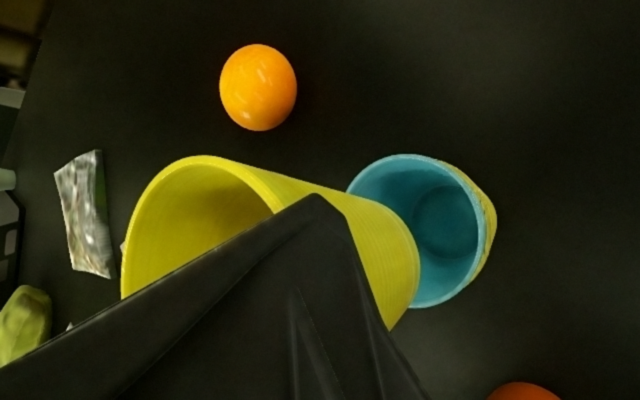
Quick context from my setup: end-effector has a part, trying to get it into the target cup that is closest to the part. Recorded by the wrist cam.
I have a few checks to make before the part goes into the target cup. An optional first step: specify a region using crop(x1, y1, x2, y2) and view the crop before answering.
crop(250, 90, 560, 400)
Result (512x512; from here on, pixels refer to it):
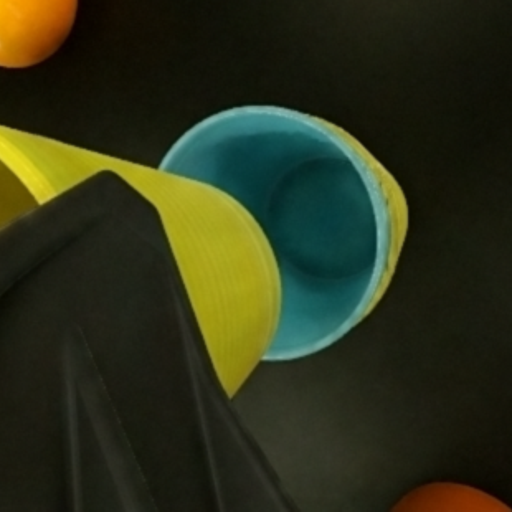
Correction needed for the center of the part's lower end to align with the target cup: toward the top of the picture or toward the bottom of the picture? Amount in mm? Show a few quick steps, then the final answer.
Leading end at x=182, y=282, target cup at x=250, y=232
Gap along the axis ≈ 35.1 mm
Pushed straight in, it lands at x=237, y=266
Its miss has a component of 29.8 px toward the bottom of the picture
Scale that way ≈ 3.27 px/mm
Offset = 29.8 / 3.27 = 9.1 mm
Answer: up, 9.1 mm
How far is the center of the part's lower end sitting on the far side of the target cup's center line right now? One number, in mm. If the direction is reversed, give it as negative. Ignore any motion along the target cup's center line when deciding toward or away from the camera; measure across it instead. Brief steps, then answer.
Leading end at x=182, y=282, target cup at x=250, y=232
Gap along the axis ≈ 35.1 mm
Pushed straight in, it lands at x=237, y=266
Its miss has a component of 20.7 px to the far side
Scale that way ≈ 2.98 px/mm
Offset = 20.7 / 2.98 = 6.9 mm
Answer: 6.9
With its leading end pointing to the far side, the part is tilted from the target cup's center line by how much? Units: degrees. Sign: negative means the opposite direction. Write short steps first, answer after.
Leading end at x=182, y=282
10 mm back along its center line: x=162, y=288
If it were straight, that would be at x=162, y=288
The difference has a component of 0.0 px to the far side
At about 3.35 px/mm, that's 0.0 / 3.35 = 0.0 mm
Its back end leans asin(0.0 / 10) = 0° that way
Answer: 0
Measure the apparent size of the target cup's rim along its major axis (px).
242 px
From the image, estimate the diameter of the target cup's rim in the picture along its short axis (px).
223 px
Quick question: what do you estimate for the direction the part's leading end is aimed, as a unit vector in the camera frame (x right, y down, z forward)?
[0.59, -0.01, 0.81]
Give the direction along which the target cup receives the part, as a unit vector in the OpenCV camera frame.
[0.59, -0.01, 0.81]
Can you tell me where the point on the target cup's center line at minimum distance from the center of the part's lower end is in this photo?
x=195, y=243
